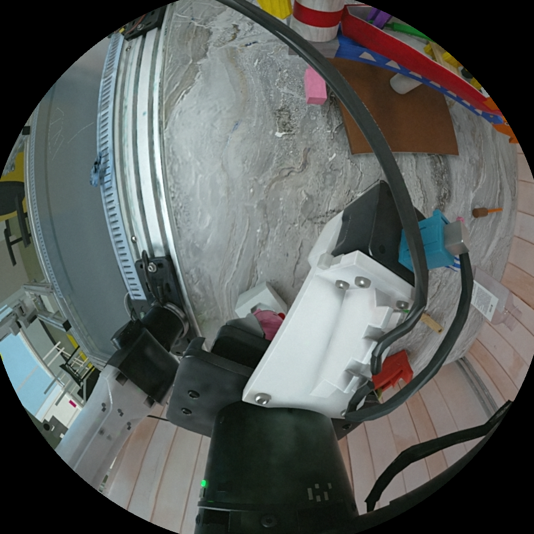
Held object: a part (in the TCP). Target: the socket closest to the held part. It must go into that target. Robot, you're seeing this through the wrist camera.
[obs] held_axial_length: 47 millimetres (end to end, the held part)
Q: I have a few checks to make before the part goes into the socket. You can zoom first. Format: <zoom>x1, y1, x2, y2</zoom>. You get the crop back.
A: <zoom>190, 250, 290, 350</zoom>
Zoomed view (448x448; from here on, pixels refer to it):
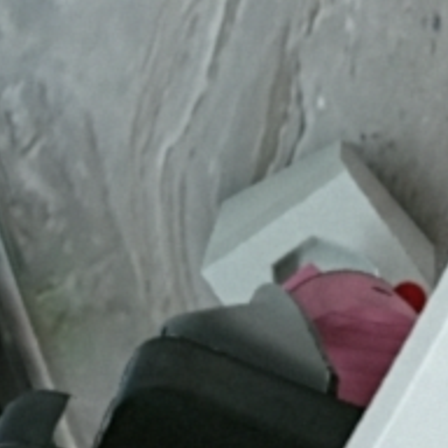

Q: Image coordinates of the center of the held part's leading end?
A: (333, 320)

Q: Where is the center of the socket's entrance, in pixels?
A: (328, 297)

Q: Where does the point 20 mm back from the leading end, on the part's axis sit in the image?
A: (344, 348)

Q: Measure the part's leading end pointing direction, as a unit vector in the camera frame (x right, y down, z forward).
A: [-0.13, -0.02, 0.99]

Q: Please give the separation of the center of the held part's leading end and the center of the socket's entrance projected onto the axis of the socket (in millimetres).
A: 26.7

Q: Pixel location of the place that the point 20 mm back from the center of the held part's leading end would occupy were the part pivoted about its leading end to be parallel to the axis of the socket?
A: (341, 349)

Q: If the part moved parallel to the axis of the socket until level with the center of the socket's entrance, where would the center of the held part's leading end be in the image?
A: (324, 289)

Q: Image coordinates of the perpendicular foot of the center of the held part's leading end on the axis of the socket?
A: (337, 329)

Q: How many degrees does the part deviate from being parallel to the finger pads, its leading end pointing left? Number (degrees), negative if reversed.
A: 0.2

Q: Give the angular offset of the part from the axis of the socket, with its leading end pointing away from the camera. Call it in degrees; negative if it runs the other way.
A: 0.4

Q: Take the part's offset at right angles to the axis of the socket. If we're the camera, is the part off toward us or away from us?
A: toward us

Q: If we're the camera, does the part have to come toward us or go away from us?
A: away from us

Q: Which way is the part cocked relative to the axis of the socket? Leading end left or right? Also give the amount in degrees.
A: 1.7° left

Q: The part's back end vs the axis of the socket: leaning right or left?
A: right

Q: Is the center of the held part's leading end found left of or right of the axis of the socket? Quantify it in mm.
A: 0.4 mm left
